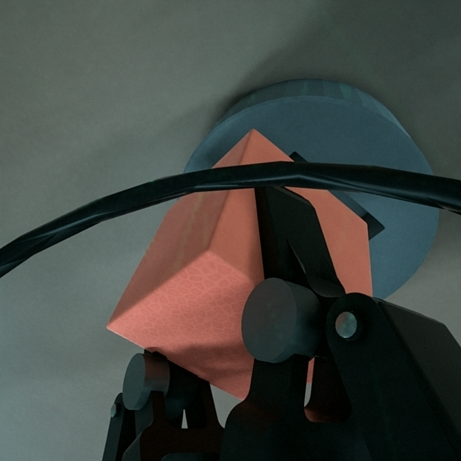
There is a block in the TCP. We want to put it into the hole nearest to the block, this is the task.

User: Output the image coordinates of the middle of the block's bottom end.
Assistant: (260, 217)

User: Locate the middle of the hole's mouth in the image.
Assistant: (297, 228)

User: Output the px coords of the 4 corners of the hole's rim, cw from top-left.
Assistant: (295, 148), (386, 227), (299, 291), (217, 229)

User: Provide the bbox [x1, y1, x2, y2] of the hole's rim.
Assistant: [217, 148, 386, 291]

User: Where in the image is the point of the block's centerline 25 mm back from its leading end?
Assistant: (250, 261)

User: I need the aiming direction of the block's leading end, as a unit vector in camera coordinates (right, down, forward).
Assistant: [0.21, -0.69, 0.69]

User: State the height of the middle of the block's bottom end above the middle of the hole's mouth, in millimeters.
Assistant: 32 mm

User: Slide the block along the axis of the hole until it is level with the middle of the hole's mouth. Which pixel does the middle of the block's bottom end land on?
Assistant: (268, 185)

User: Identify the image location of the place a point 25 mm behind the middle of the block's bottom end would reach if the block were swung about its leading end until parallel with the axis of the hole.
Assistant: (252, 250)

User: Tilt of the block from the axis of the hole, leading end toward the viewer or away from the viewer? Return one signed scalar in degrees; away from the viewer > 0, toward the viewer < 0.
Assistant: -12

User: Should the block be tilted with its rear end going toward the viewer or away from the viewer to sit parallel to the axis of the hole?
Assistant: Toward

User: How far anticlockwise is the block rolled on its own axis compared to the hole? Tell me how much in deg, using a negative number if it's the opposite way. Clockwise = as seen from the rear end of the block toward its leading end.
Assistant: -3

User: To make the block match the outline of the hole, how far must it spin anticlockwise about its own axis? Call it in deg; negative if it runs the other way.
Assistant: 3

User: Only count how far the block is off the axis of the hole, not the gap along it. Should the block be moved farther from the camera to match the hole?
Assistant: Yes

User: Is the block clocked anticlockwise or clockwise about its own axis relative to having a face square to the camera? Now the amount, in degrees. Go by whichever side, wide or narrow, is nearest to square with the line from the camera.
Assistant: Clockwise, 32°

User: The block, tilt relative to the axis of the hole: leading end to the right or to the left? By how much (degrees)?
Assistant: Right, 1°
